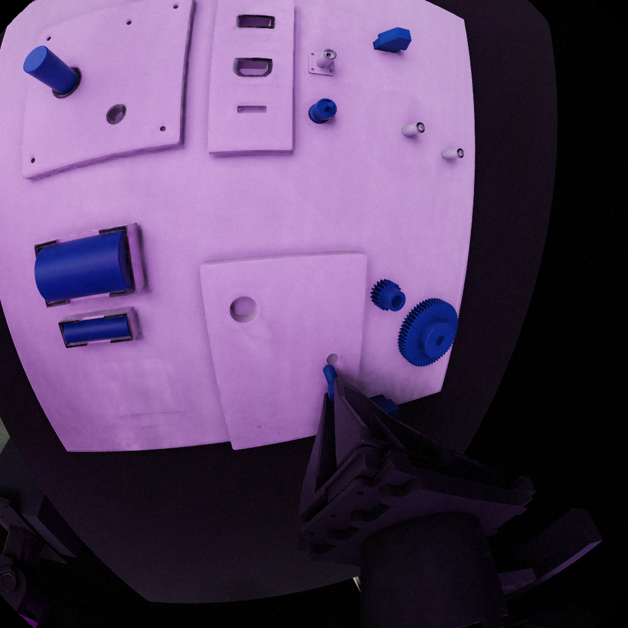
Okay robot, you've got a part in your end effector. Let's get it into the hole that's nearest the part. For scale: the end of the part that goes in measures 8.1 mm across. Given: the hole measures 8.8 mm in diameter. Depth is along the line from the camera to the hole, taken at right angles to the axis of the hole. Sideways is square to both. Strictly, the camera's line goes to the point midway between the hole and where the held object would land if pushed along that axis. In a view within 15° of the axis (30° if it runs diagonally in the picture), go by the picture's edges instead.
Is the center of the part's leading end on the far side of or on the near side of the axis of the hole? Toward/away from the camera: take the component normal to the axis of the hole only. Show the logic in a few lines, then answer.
Leading end at (328, 369), hole at (332, 359)
Gap along the axis ≈ 3.4 mm
Pushed straight in, it lands at (326, 366)
Its miss has a component of 2.9 px to the far side
Scale that way ≈ 1.09 px/mm
Offset = 2.9 / 1.09 = 2.7 mm
Final answer: Far side
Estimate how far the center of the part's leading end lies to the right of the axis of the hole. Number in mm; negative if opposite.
-6.4
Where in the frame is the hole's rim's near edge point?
(329, 355)
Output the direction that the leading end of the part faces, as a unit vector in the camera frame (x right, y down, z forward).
[-0.21, -0.47, 0.85]
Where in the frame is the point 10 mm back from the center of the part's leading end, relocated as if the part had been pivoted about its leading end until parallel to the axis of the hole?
(333, 376)
